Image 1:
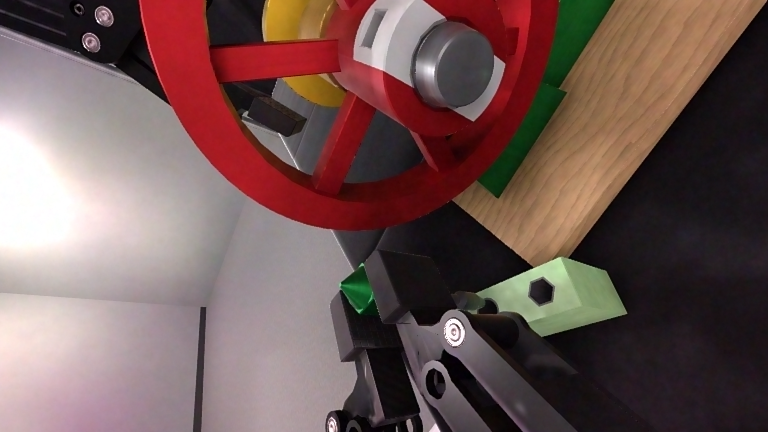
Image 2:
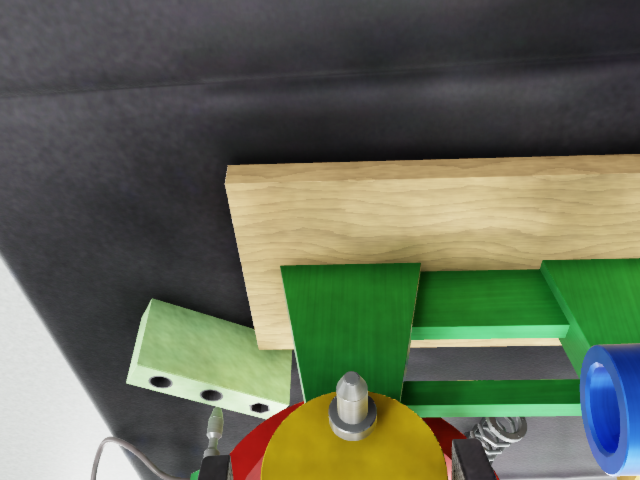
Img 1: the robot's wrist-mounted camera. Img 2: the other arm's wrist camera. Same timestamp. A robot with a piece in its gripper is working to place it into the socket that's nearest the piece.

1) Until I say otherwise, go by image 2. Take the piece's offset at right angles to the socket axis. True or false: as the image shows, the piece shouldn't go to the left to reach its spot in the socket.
False
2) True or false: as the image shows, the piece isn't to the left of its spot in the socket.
True
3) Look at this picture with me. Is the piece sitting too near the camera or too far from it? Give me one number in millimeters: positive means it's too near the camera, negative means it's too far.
+1 mm
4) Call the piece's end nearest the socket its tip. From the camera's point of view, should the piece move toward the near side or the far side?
Toward the far side.
